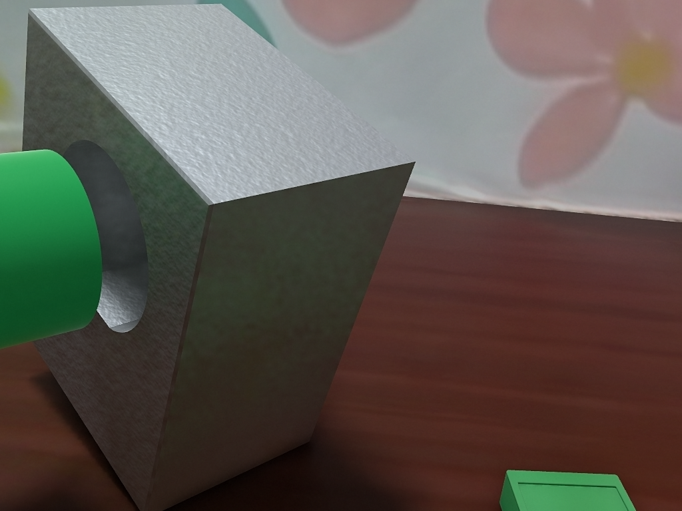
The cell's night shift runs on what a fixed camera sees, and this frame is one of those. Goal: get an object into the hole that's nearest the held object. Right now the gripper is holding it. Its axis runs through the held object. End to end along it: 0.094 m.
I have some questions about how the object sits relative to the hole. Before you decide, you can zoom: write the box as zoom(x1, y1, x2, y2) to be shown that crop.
zoom(0, 30, 420, 450)
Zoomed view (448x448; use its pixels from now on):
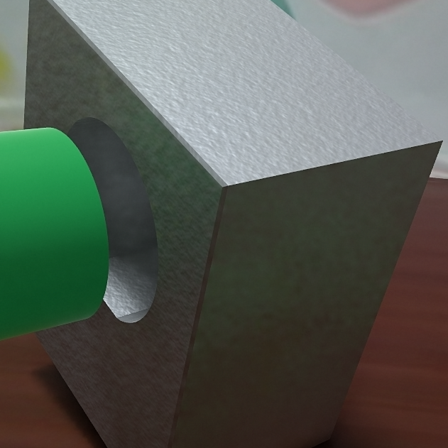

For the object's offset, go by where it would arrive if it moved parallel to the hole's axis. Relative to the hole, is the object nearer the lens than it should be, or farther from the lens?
Nearer

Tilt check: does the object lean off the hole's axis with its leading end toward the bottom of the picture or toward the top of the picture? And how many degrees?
Down, 2°

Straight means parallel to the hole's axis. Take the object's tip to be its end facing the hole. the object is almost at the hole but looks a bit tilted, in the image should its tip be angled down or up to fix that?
its tip should be angled up.

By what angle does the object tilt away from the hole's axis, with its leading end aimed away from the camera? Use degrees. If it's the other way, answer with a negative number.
2

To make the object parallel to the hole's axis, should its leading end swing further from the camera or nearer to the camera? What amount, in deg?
Nearer, 2°
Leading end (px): (62, 224)
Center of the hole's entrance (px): (105, 221)
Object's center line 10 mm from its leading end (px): (16, 232)
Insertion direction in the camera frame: [0.74, -0.22, 0.63]
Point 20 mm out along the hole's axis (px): (17, 241)
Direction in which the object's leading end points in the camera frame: [0.73, -0.18, 0.66]
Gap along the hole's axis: 10.3 mm
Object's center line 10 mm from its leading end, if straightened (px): (15, 234)
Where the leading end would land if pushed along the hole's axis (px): (106, 215)
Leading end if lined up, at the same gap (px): (61, 231)
